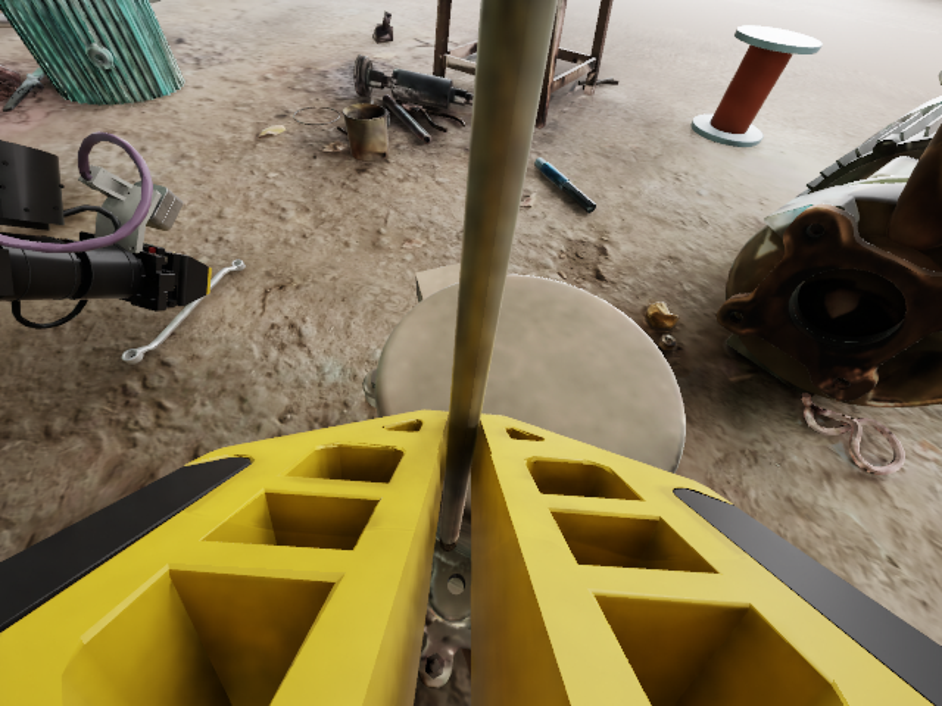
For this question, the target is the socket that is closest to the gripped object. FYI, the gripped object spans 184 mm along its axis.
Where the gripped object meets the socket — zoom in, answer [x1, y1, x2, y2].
[380, 500, 530, 650]
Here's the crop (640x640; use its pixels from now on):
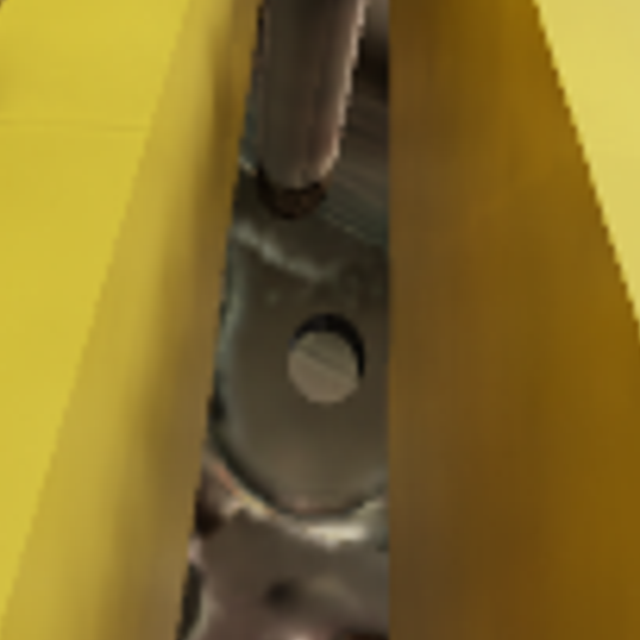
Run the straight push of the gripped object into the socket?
Not yet. Tilt the gripped object's tail end 6° toward the bottom of the picture, pivoting on its lower end. Shift the gripped object 0.0034 m to the right and 0.0080 m toward the bottom of the picture. Then slide it straight in.
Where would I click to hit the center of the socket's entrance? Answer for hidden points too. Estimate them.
[326, 357]
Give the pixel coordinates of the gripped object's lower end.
[291, 181]
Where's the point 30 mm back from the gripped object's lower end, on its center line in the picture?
[314, 5]
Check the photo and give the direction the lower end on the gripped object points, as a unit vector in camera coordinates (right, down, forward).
[-0.09, 0.69, 0.72]
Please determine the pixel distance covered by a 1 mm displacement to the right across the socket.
13.0
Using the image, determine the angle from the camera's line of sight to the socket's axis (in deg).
7°
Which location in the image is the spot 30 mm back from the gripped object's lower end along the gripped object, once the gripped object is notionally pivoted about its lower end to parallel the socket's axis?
[303, 63]
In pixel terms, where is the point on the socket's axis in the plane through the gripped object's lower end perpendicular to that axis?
[339, 315]
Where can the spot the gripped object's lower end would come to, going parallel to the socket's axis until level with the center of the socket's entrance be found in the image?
[286, 240]
